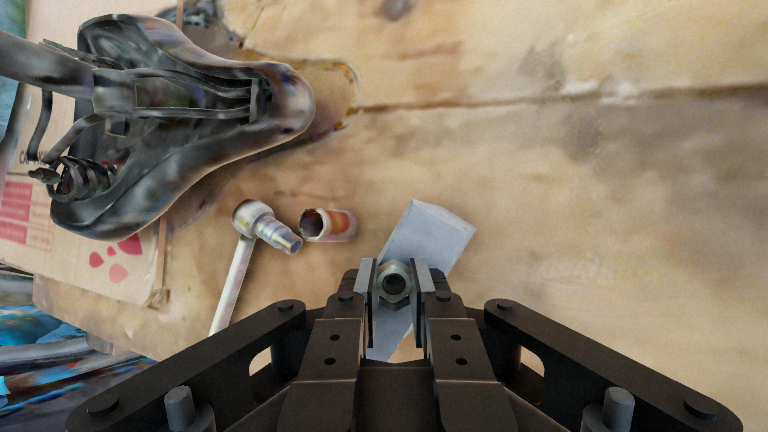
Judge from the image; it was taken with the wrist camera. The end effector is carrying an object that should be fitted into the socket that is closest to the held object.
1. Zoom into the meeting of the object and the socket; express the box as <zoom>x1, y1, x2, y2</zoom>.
<zoom>320, 180, 450, 310</zoom>
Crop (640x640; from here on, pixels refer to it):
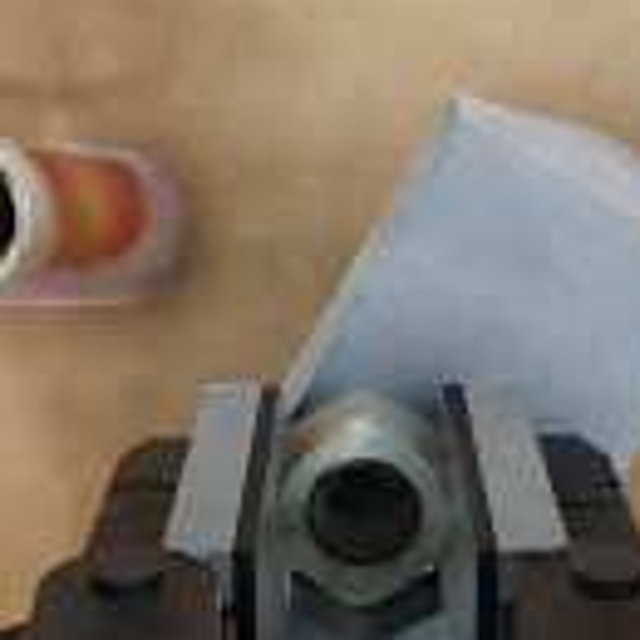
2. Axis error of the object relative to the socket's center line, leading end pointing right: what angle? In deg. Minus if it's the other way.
0
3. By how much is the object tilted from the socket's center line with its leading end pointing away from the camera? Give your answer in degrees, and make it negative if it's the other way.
3
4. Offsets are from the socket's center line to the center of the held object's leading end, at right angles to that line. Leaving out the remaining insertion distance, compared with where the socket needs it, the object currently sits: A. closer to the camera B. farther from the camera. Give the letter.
A
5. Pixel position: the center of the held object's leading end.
(362, 474)
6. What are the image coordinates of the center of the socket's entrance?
(368, 563)
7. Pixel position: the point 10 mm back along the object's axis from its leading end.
(363, 512)
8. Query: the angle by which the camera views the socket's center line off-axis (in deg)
25 degrees
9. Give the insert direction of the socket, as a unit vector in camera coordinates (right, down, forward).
[0.02, -0.22, 0.98]
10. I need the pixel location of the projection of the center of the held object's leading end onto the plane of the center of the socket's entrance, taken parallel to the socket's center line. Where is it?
(361, 458)
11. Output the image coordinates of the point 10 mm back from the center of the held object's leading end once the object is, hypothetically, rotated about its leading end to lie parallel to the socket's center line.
(363, 518)
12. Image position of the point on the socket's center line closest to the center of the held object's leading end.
(368, 582)
